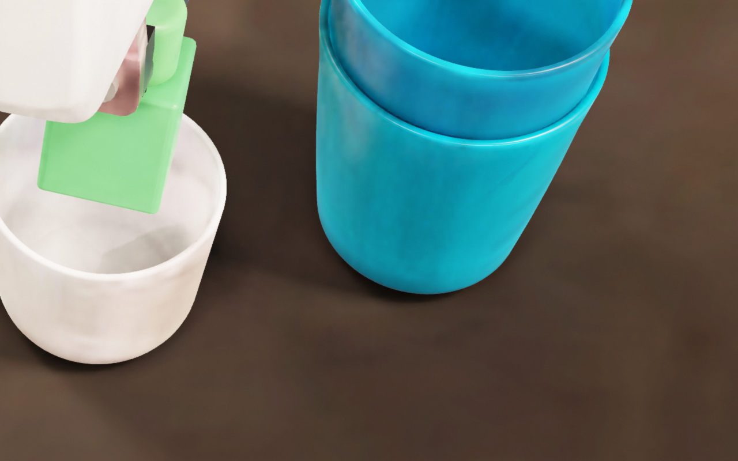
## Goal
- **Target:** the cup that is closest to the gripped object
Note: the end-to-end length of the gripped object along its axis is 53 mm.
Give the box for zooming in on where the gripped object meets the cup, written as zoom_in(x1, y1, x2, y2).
zoom_in(0, 30, 390, 420)
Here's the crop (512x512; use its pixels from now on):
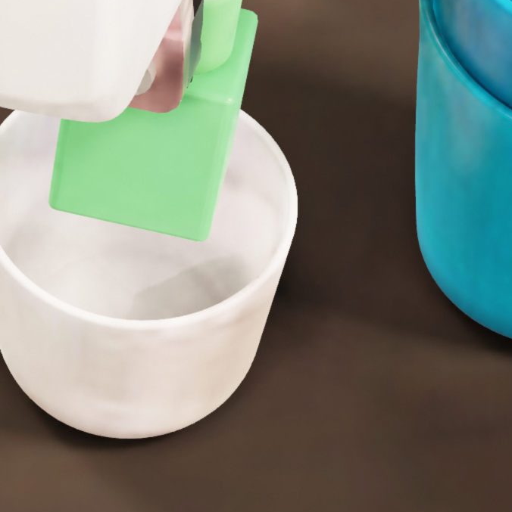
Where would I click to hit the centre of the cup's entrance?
(137, 195)
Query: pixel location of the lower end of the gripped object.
(140, 180)
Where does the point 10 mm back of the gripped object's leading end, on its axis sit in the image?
(147, 140)
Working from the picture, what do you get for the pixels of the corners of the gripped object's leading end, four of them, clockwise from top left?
(77, 117), (231, 152), (206, 247), (45, 210)
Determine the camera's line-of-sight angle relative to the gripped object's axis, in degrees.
52.4
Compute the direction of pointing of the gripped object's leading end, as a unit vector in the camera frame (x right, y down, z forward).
[-0.21, 0.76, 0.61]
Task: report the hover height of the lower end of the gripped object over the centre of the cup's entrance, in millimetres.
5.2
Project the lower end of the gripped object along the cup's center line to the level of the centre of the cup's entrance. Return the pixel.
(139, 196)
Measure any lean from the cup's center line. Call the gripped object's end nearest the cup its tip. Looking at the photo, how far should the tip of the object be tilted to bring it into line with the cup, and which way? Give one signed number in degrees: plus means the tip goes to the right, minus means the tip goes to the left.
4.8°
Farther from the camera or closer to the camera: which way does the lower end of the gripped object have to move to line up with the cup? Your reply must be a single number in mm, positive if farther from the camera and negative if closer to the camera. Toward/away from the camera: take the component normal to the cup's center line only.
0.2
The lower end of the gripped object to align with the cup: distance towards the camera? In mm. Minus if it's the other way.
-0.2
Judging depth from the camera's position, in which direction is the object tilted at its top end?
Away from the camera's position
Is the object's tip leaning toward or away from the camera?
It's leaning toward the camera.
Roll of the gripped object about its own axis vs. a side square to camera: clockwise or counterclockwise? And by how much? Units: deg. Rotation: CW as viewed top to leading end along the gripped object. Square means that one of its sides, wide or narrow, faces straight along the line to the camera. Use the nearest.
4.0 degrees clockwise
